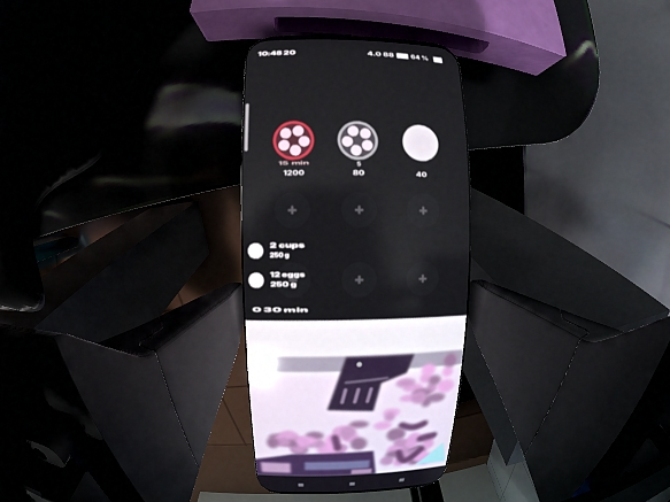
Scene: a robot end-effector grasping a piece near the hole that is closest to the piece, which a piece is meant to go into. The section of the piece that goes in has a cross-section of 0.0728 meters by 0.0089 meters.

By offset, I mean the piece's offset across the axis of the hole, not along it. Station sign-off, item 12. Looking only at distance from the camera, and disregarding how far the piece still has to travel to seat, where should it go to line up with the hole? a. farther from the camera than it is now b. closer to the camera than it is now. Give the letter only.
b
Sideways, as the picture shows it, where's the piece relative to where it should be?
Too far left
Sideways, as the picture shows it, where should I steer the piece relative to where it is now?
Further right
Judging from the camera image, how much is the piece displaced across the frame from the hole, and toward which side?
10 mm toward the left
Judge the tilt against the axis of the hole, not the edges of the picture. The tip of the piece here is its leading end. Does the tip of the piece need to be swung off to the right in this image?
Yes.
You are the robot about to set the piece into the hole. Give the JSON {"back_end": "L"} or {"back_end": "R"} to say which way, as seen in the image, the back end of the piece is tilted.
{"back_end": "R"}
